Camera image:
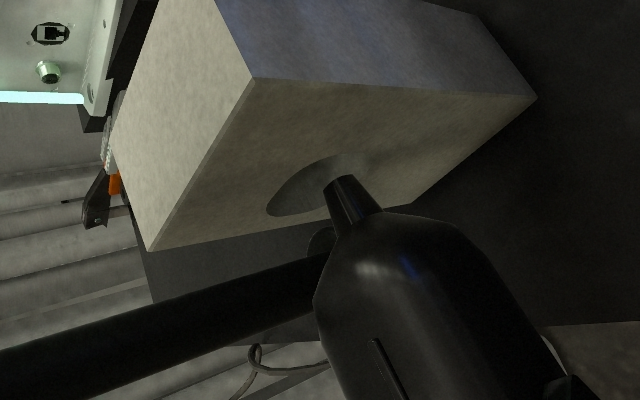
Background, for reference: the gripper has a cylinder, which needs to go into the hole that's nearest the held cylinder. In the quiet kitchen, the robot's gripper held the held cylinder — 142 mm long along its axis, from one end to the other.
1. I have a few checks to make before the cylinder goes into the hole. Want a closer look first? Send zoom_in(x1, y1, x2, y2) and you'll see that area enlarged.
zoom_in(190, 10, 580, 400)
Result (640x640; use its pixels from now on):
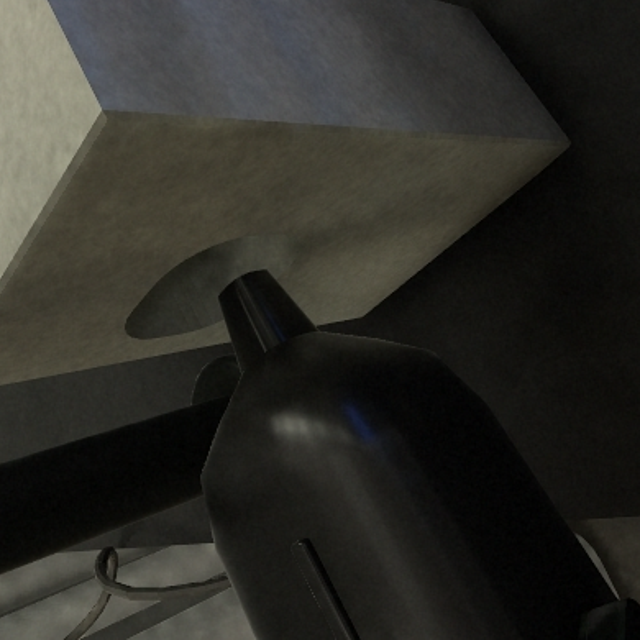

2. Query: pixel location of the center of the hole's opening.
[213, 289]

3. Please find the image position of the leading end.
[243, 285]

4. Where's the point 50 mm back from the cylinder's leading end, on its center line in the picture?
[392, 556]

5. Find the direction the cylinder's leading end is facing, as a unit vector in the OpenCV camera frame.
[-0.44, -0.84, 0.32]

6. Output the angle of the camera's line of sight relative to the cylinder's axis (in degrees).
71 deg

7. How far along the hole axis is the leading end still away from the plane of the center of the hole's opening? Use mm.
2.8 mm

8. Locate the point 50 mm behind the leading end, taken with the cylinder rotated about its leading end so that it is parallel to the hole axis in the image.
[387, 559]

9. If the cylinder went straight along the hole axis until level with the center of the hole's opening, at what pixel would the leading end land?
[236, 272]

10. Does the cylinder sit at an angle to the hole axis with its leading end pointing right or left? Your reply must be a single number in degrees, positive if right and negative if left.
-1

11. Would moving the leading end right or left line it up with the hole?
Left

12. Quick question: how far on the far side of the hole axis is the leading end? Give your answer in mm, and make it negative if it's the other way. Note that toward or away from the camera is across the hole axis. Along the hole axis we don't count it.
-2.3

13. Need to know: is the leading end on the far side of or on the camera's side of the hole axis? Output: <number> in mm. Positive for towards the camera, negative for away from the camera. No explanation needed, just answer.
2.3

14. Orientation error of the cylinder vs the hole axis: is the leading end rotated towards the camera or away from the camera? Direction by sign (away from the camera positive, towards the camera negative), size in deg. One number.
-1
